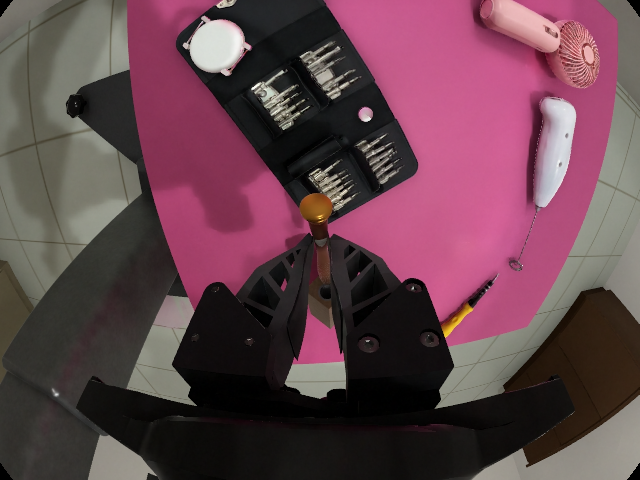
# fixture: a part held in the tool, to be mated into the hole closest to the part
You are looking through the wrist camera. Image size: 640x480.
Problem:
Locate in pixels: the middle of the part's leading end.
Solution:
(326, 281)
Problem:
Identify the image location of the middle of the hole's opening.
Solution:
(327, 292)
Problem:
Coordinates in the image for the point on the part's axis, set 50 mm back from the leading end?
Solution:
(322, 252)
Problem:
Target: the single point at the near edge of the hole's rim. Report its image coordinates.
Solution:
(328, 299)
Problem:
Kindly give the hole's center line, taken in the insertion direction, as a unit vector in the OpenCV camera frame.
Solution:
[0.05, 0.55, 0.83]
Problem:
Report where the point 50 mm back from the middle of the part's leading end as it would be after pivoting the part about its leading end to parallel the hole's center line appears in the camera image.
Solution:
(323, 244)
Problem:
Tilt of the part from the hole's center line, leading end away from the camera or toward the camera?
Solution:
away
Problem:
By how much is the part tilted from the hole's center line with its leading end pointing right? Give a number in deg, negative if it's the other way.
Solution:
1
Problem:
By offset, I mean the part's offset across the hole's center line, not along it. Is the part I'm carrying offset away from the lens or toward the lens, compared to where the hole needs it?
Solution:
It's offset away from the lens.
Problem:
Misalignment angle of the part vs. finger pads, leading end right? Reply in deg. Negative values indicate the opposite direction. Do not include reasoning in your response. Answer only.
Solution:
1
